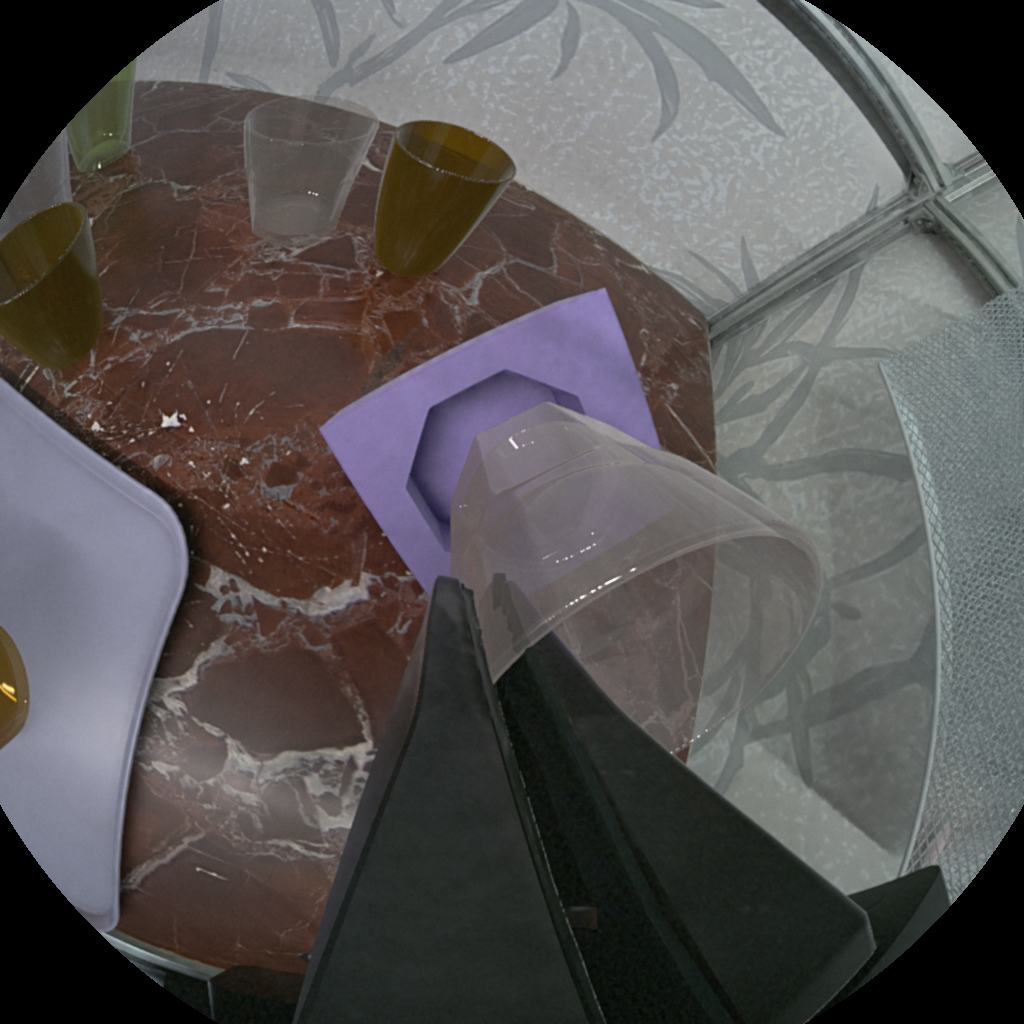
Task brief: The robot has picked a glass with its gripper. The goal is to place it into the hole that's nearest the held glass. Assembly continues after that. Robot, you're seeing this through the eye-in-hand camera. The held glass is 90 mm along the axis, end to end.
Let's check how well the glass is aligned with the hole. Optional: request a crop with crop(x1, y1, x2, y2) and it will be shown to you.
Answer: crop(280, 290, 760, 770)
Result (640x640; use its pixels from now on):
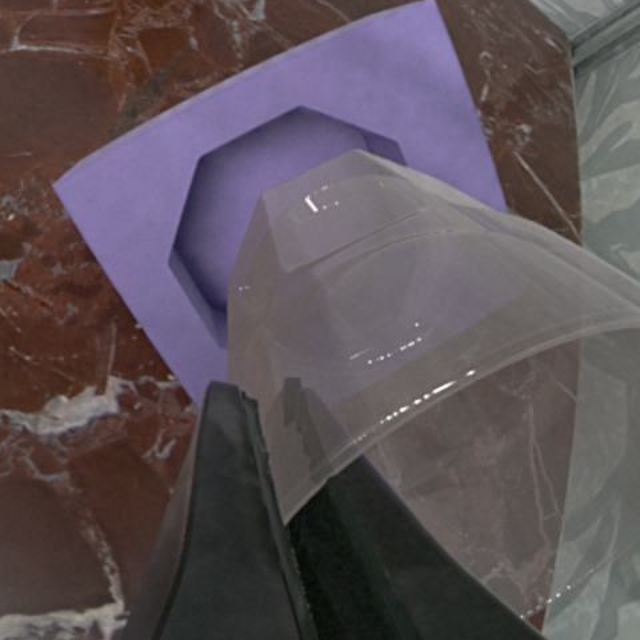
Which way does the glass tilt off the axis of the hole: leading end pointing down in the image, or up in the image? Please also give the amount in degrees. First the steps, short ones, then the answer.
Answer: Leading end at (349, 265)
50 mm back along its center line: (421, 383)
If it were straight, that would be at (434, 348)
The difference has a component of 35.9 px down in the image
At about 4.51 px/mm, that's 35.9 / 4.51 = 8.0 mm
Its rear end leans asin(8.0 / 50) = 9° that way, so its leading end points up in the image
Answer: Up, 9 degrees
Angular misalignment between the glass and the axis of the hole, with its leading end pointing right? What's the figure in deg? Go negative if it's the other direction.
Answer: 2
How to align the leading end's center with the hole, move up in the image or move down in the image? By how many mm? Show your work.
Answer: Leading end at (349, 265), hole at (307, 245)
Gap along the axis ≈ 5.3 mm
Pushed straight in, it lands at (343, 259)
Its miss has a component of 16.9 px down in the image
Scale that way ≈ 3.46 px/mm
Offset = 16.9 / 3.46 = 4.9 mm
Answer: Up, 4.9 mm
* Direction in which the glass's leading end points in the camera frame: [-0.23, -0.51, 0.83]
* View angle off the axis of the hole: 22 degrees
